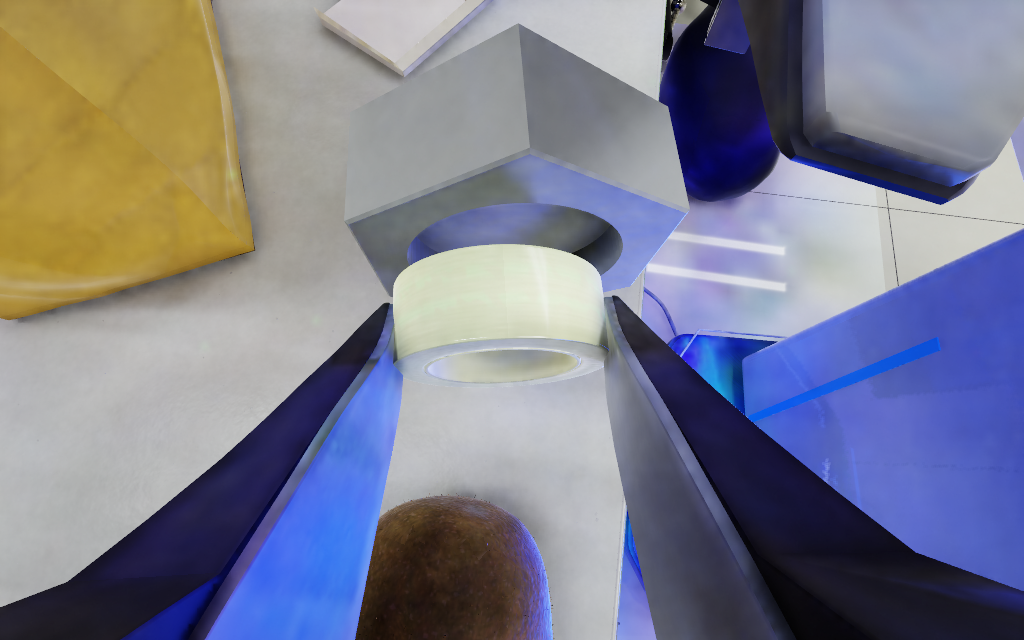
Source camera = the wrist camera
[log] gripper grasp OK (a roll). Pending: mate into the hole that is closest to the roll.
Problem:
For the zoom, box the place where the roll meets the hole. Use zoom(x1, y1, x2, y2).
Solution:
zoom(200, 100, 740, 640)
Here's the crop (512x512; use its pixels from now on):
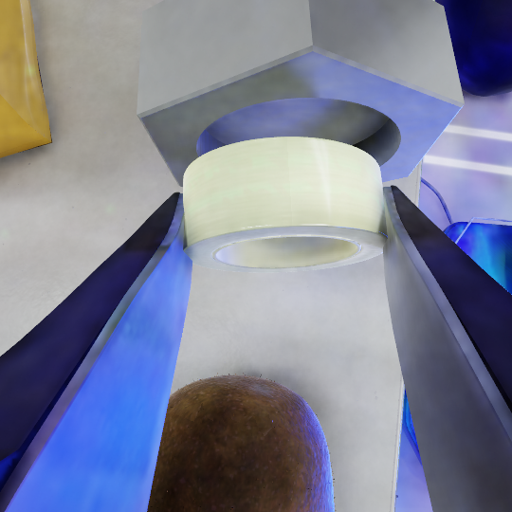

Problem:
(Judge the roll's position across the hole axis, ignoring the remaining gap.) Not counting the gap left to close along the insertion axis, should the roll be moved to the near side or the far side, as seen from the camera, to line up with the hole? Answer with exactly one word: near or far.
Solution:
far

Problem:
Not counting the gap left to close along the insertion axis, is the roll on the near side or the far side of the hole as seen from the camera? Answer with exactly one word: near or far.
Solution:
near

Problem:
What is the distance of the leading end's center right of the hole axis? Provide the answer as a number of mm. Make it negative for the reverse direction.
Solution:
-4.4
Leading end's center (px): (283, 181)
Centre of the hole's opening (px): (299, 153)
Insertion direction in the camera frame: [-0.06, -0.95, 0.31]
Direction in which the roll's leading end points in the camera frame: [-0.06, -0.95, 0.32]
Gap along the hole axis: 9.3 mm
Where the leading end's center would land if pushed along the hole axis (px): (281, 146)
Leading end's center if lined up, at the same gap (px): (302, 187)
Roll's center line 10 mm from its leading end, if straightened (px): (285, 222)
